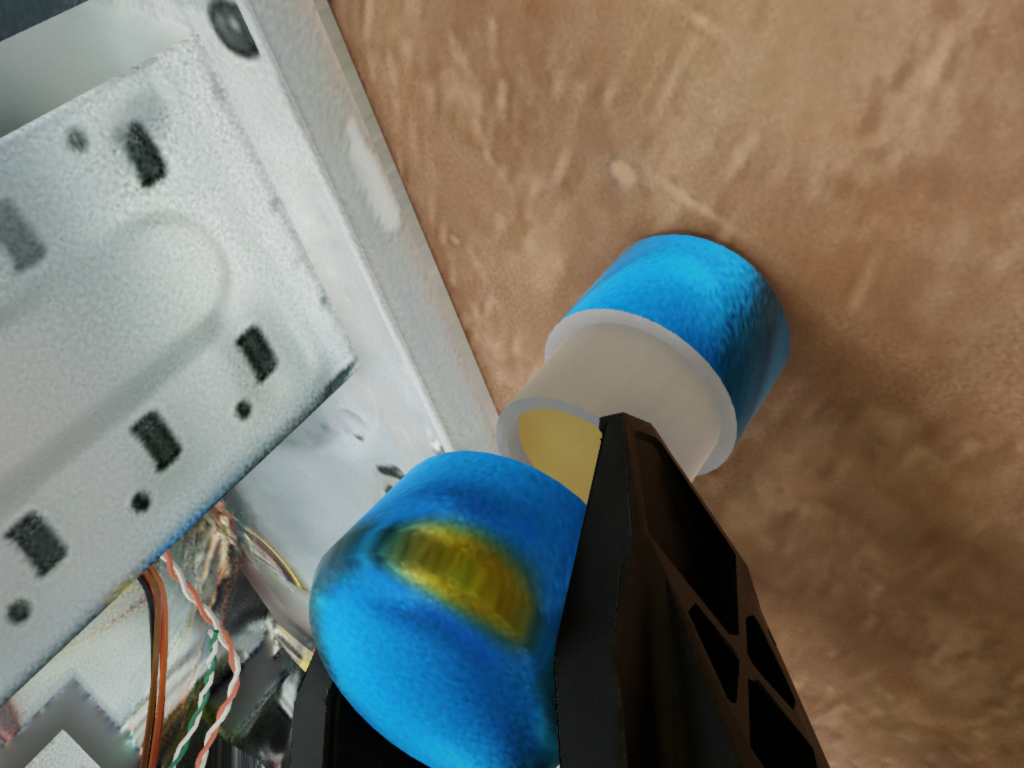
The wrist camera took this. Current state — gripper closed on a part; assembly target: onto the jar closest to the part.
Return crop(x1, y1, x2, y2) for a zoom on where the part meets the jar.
crop(370, 190, 900, 720)
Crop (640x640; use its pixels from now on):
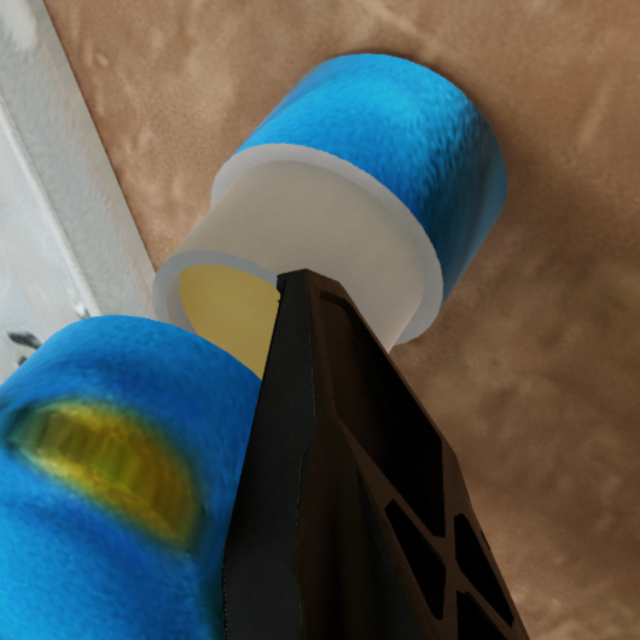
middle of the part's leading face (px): x=169, y=454
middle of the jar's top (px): x=250, y=343
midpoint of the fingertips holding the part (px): x=173, y=322
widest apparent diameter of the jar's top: 241 px
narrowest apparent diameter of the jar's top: 132 px
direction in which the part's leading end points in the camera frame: [0.46, -0.46, 0.76]
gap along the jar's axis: 20.2 mm
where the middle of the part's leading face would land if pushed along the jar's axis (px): x=270, y=320
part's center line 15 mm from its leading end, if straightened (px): x=80, y=572
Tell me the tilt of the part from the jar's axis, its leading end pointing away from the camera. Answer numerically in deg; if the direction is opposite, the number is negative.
15
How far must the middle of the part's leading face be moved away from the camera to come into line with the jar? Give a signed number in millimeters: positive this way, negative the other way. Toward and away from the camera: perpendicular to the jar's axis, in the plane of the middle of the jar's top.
5.9
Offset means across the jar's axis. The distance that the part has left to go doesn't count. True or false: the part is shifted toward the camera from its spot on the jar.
True
